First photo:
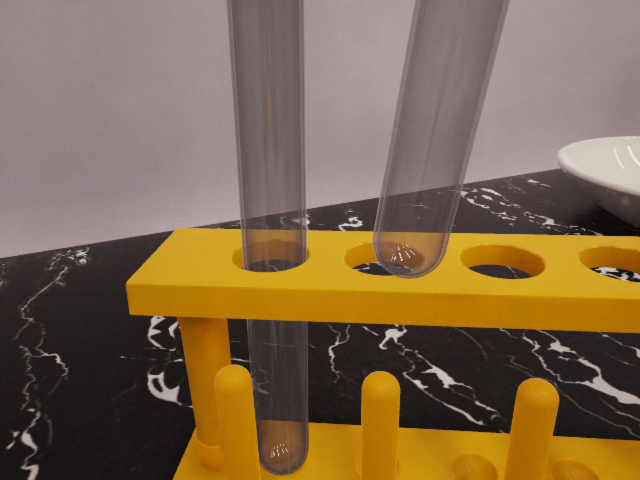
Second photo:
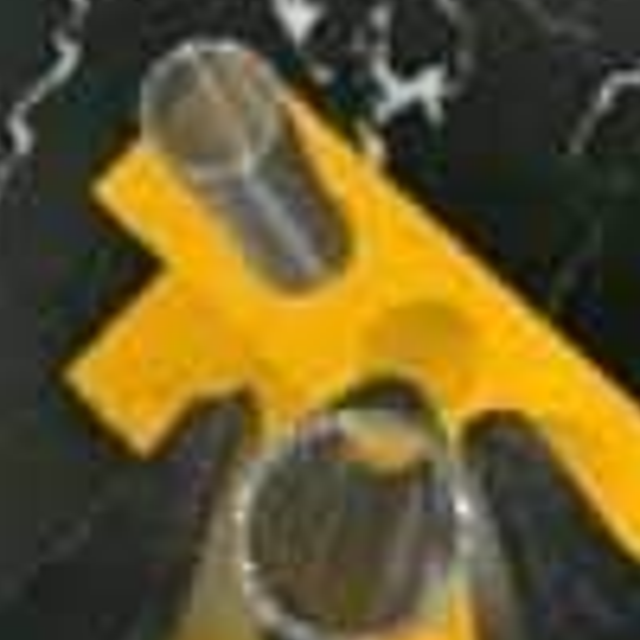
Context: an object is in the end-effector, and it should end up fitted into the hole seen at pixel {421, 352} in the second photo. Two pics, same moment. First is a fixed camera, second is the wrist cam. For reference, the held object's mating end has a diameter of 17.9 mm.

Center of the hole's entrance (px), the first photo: [383, 257]
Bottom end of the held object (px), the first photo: [402, 273]
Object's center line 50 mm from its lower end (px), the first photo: [446, 68]
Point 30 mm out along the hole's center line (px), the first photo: [386, 150]
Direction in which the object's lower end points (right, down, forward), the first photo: [-0.11, 0.88, 0.46]
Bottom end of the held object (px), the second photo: [388, 422]
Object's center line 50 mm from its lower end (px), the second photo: [383, 438]
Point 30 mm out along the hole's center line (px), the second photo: [411, 327]
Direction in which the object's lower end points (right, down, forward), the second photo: [-0.02, 0.05, 1.00]
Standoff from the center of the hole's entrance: 2 mm
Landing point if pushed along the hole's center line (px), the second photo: [388, 423]
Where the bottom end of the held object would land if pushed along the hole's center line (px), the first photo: [402, 280]
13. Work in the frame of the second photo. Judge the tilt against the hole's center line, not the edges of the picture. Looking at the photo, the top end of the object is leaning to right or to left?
right
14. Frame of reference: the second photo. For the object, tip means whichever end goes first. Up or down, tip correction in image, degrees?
Down 8°
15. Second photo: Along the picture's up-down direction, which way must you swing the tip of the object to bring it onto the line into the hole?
Downward
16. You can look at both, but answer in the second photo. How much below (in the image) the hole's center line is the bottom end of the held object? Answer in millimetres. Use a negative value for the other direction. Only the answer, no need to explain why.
13
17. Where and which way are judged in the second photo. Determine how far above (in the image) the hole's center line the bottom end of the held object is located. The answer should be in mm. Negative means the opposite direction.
-13
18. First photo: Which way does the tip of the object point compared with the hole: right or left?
Left
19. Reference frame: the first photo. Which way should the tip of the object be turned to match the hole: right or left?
Right
